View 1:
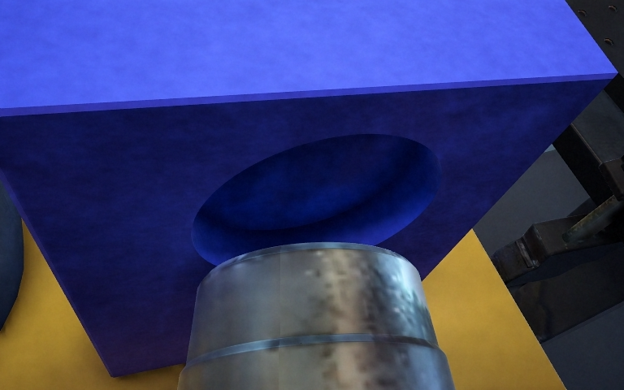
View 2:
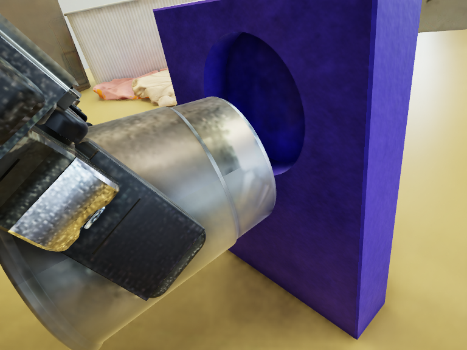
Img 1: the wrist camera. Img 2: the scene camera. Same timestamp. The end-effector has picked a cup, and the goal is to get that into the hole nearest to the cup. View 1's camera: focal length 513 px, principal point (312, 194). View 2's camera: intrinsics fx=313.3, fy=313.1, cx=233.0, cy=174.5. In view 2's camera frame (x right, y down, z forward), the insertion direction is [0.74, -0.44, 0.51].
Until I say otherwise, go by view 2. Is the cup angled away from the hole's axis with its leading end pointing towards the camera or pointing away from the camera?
Towards
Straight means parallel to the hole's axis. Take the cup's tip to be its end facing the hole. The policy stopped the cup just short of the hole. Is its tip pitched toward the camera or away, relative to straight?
Its tip is pitched toward the camera.
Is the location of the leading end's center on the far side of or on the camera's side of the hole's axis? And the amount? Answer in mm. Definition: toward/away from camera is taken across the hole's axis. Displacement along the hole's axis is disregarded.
Far side, 9 mm
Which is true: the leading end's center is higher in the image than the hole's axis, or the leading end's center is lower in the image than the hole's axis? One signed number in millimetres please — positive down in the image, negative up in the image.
14
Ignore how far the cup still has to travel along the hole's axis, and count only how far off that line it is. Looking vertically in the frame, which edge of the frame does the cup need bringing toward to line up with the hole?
The top edge
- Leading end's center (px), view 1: (308, 282)
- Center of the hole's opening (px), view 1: (319, 217)
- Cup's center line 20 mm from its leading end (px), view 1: (314, 376)
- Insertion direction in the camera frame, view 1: [-0.25, -0.84, 0.48]
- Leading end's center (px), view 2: (238, 157)
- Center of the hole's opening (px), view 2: (247, 110)
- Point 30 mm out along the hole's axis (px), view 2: (179, 142)
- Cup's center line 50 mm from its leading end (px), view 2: (113, 223)
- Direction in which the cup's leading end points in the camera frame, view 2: [0.83, -0.45, 0.34]
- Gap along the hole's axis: 7 mm
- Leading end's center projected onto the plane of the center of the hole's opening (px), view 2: (251, 150)
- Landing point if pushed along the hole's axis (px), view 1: (300, 253)
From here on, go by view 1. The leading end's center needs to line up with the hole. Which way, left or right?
Right
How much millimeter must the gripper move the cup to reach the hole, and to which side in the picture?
6 mm to the right
